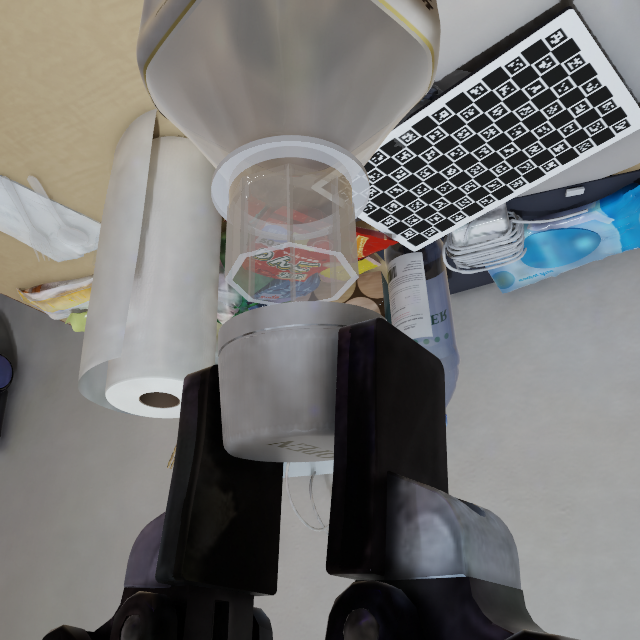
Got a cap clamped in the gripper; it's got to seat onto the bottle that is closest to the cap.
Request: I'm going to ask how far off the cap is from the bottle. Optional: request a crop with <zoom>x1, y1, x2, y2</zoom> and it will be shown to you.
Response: <zoom>100, 130, 420, 450</zoom>
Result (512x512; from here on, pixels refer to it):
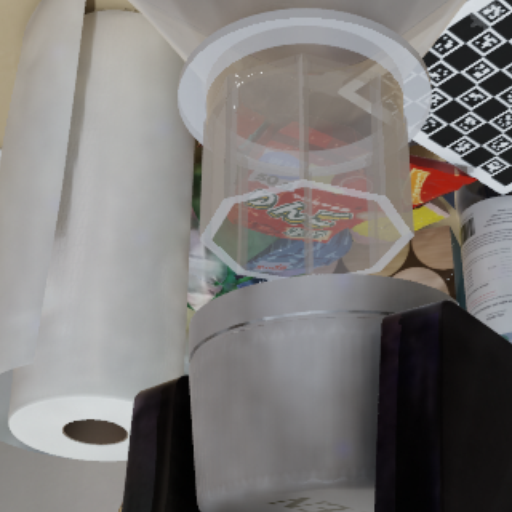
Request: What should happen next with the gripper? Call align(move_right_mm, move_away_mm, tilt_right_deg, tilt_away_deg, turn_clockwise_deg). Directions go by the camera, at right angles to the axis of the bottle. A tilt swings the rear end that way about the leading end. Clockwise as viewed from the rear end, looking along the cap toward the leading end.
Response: align(-2.1, 2.3, -1, -6, 0)
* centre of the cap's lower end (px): (326, 324)
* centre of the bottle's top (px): (307, 237)
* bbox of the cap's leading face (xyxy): [189, 273, 462, 365]
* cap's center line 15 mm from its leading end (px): (332, 455)
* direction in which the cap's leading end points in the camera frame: [-0.05, -0.94, 0.34]
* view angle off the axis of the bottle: 60°
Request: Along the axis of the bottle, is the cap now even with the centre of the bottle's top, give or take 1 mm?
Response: no
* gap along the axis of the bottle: 12.8 mm
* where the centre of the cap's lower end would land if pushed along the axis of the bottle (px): (324, 227)
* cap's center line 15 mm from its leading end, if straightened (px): (329, 451)
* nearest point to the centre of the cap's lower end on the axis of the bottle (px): (308, 333)
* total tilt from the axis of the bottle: 6°
